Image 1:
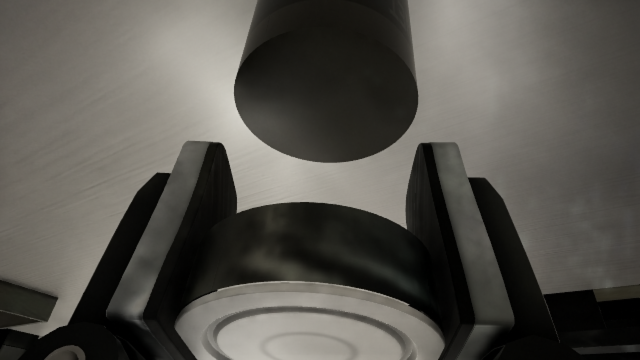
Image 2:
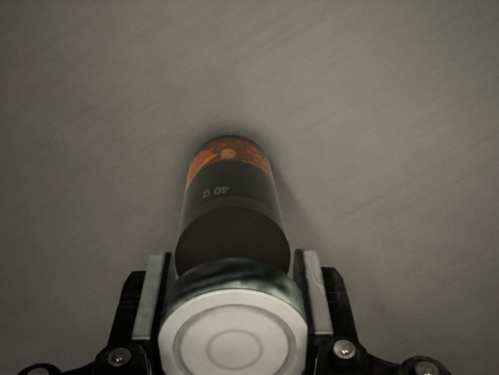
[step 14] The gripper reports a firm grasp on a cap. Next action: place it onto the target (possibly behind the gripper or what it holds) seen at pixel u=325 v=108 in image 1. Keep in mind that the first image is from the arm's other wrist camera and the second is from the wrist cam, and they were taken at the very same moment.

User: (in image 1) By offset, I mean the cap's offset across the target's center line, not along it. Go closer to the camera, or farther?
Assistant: Closer.
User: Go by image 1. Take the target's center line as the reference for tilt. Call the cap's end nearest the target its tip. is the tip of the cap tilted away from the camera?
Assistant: yes
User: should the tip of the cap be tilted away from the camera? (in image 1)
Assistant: no
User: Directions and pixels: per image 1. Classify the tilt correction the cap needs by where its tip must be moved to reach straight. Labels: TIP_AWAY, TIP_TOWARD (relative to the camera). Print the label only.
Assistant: TIP_TOWARD
